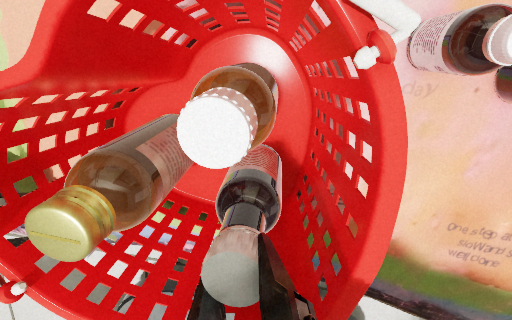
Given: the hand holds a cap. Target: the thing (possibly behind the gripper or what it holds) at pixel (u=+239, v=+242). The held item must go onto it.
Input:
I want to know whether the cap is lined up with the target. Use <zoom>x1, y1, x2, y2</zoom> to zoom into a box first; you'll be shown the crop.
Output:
<zoom>180, 190, 290, 300</zoom>
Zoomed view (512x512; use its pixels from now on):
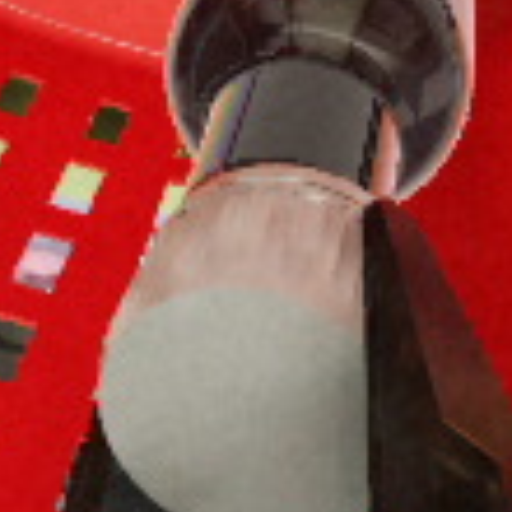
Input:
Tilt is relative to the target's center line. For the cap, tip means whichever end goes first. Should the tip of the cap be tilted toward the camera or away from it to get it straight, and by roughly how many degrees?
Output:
Toward the camera, 4.0°
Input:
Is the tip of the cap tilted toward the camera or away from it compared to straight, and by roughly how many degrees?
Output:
Away from the camera, 4.0°
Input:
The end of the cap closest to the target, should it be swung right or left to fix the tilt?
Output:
It should be swung left.
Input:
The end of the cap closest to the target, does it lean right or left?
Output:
It leans right.
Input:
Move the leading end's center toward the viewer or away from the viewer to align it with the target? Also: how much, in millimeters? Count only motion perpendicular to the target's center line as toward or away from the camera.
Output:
Toward, 3 mm
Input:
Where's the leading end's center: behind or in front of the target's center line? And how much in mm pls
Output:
Behind, 3 mm
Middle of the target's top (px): (278, 246)
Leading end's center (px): (292, 284)
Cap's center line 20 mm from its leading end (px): (250, 414)
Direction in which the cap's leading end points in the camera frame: [0.16, -0.30, 0.94]
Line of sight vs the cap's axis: 38.8 degrees
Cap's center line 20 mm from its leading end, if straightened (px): (262, 429)
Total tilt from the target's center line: 5.8 degrees
